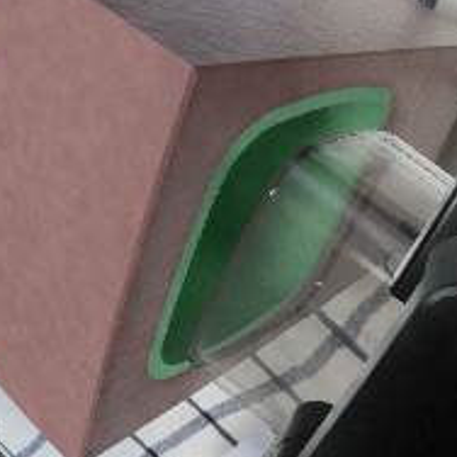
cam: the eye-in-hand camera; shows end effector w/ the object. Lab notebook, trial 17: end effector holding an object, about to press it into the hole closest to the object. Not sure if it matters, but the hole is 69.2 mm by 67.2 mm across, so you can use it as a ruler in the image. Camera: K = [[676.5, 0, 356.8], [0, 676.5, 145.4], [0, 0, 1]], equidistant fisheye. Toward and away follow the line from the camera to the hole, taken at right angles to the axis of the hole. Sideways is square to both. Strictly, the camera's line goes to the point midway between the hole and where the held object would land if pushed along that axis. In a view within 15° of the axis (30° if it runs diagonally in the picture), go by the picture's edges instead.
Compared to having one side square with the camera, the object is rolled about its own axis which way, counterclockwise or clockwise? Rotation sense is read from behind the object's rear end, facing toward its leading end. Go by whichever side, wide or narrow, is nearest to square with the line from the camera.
Counterclockwise
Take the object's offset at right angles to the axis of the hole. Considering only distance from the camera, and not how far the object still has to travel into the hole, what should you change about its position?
Move it closer to the camera
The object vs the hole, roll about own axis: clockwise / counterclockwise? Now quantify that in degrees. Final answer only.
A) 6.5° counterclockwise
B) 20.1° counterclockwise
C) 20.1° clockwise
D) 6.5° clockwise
D
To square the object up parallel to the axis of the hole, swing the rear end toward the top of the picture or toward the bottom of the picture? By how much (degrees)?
Up, 1.0°
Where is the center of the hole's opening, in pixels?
(278, 231)
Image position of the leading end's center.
(297, 244)
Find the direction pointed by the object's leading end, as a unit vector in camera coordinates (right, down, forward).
[-0.79, -0.53, 0.32]
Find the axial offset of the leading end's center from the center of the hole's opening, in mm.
3.2 mm
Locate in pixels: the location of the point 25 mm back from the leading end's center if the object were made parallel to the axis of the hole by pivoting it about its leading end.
(378, 303)
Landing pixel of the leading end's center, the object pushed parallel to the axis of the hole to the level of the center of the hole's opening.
(287, 237)
